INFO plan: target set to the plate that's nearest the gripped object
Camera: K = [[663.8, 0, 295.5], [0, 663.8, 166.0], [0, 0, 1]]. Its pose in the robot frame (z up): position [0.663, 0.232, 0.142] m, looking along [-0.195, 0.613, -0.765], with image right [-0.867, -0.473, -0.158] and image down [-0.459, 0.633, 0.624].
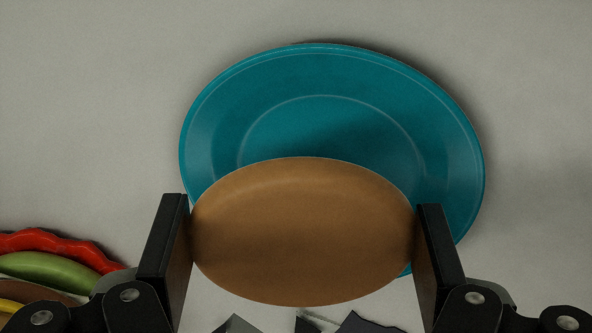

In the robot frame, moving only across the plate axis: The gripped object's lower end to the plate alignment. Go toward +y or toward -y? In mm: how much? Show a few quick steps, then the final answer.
Move to the right ≈ 4.4 mm, along [-0.93, -0.36, 0.00]
Move further from the camera ≈ 4.5 mm, along [-0.36, 0.93, 0.00]
y: 4.4 × -0.36 + 4.5 × 0.93 = 2.6 mm
Final answer: +y, 2.6 mm
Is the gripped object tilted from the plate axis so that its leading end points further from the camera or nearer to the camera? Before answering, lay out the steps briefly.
Leading end at [302, 225]
10 mm back along its center line: [302, 254]
If it were straight, that would be at [296, 250]
The difference has a component of 3.6 px further from the camera
At about 2.42 px/mm, that's 3.6 / 2.42 = 1.5 mm
Its tail end leans asin(1.5 / 10) = 9° that way, so its leading end points nearer to the camera
Final answer: nearer
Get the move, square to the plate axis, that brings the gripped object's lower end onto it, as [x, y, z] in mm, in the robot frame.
[-5.7, 2.6, 0.0]
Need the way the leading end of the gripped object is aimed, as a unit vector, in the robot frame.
[0.22, -0.07, -0.97]
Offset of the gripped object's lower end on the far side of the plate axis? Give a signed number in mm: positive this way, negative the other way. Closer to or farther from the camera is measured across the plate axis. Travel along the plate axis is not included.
-4.5
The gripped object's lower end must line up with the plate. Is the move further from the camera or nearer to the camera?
further
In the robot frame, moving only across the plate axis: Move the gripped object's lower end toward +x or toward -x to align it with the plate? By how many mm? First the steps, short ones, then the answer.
Move to the right ≈ 4.4 mm, along [-0.93, -0.36, 0.00]
Move further from the camera ≈ 4.5 mm, along [-0.36, 0.93, 0.00]
x: 4.4 × -0.93 + 4.5 × -0.36 = -5.7 mm
Final answer: -x, 5.7 mm
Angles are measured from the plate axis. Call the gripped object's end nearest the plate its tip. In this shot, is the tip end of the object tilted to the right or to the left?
It's tilted to the left.
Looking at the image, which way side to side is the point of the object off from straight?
Left
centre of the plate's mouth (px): [325, 182]
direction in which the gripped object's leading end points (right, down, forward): [0.00, -0.76, 0.66]
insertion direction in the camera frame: [0.16, -0.62, 0.77]
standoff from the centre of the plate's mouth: 26.2 mm
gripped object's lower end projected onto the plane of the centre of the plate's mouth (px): [314, 169]
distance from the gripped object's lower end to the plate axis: 6.2 mm
